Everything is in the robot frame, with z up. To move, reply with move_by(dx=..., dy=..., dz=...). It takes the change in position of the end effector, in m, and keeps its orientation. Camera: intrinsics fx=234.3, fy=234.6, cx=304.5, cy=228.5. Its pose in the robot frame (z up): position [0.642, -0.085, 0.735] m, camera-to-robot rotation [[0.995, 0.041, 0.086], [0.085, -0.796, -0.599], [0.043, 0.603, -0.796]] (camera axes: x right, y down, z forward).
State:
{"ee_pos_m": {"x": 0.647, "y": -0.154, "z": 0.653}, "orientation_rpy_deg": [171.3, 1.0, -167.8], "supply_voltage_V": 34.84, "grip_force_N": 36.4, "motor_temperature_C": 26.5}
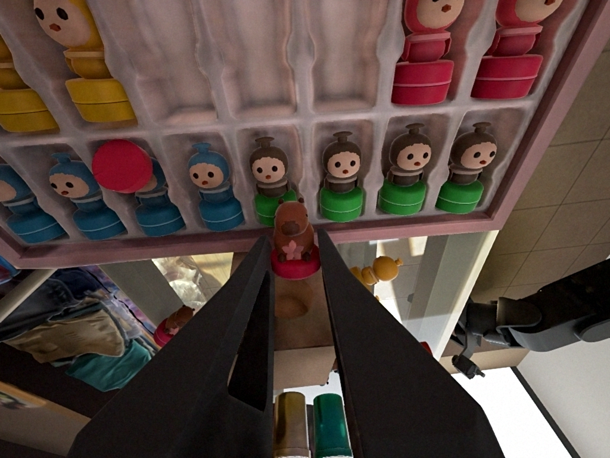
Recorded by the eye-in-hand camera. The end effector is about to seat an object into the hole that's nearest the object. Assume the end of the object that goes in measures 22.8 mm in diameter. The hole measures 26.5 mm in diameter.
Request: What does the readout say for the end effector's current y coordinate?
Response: -0.154 m

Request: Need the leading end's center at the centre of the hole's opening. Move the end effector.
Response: move_by(dx=-0.003, dy=-0.023, dz=0.000)

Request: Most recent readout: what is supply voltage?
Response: 34.84 V

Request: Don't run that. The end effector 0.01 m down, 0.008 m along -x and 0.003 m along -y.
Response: move_by(dx=-0.008, dy=-0.003, dz=-0.010)
